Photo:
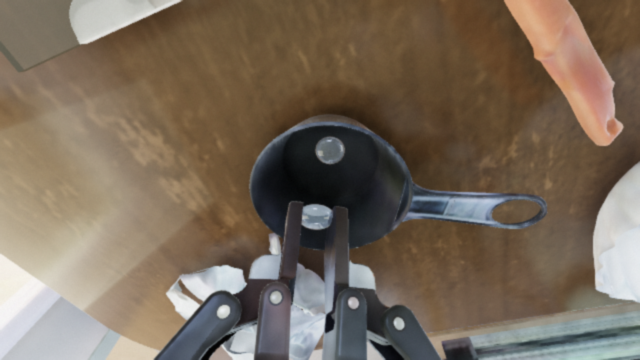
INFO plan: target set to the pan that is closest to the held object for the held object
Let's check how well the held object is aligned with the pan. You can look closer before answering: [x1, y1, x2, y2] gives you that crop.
[150, 10, 460, 320]
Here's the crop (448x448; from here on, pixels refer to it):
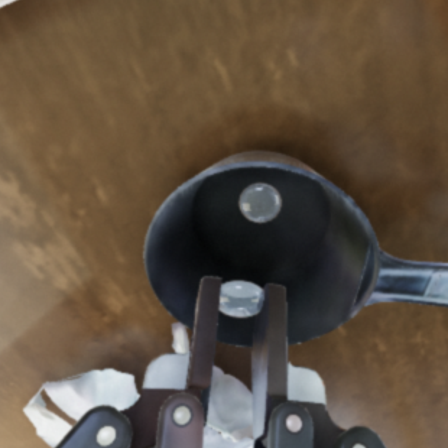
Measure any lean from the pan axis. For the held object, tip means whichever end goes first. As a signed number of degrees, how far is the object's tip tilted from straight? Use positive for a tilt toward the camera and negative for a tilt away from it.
+24°
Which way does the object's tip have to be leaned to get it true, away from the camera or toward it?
Away
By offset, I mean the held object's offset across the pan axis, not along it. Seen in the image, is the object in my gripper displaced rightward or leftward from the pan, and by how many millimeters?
Leftward, 7 mm
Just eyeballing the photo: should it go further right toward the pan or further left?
It should go further right.
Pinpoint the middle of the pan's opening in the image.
(259, 269)
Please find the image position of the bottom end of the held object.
(240, 290)
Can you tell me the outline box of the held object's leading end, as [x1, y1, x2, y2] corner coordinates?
[215, 278, 265, 300]
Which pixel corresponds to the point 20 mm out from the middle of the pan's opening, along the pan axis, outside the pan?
(259, 302)
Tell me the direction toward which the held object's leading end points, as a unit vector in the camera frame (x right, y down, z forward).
[0.05, -0.83, 0.55]
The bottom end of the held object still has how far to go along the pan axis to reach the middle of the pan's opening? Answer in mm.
14 mm
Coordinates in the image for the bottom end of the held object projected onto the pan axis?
(259, 292)
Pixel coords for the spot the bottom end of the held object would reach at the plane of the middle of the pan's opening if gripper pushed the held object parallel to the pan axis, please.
(242, 266)
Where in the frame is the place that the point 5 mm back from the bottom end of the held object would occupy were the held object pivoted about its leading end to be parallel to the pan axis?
(239, 299)
